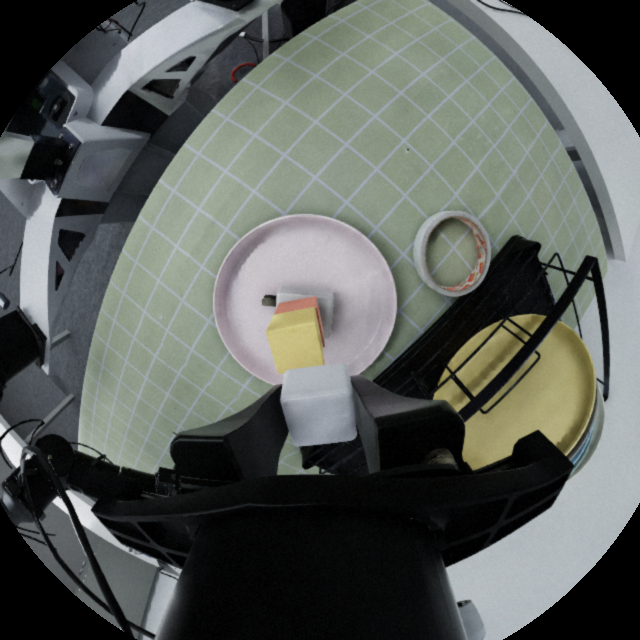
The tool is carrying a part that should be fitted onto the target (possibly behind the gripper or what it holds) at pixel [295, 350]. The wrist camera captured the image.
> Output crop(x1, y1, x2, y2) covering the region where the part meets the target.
crop(230, 260, 410, 440)
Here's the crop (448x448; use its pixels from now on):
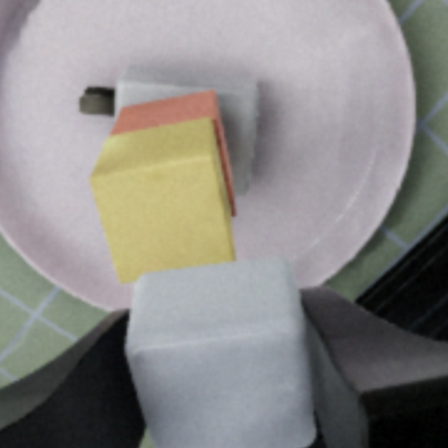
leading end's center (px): (222, 323)
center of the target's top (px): (163, 224)
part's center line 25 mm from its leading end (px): (226, 400)
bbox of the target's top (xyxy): [86, 154, 237, 286]
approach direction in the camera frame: [-0.03, -0.35, 0.94]
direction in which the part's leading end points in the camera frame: [-0.03, -0.36, 0.93]
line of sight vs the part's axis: 37°
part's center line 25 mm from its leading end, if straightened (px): (226, 398)
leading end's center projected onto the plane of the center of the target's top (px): (219, 244)

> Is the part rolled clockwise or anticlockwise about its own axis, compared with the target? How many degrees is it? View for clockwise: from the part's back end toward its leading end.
clockwise, 3°

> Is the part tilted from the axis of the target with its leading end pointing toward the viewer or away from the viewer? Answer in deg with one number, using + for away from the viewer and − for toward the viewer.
-1

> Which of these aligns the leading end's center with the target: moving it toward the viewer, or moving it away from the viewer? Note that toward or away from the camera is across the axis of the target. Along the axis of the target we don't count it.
toward

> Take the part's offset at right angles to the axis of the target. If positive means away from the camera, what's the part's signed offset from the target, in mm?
+5.5 mm

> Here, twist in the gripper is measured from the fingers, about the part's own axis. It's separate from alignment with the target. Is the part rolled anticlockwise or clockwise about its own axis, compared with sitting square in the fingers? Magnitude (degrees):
clockwise, 1°
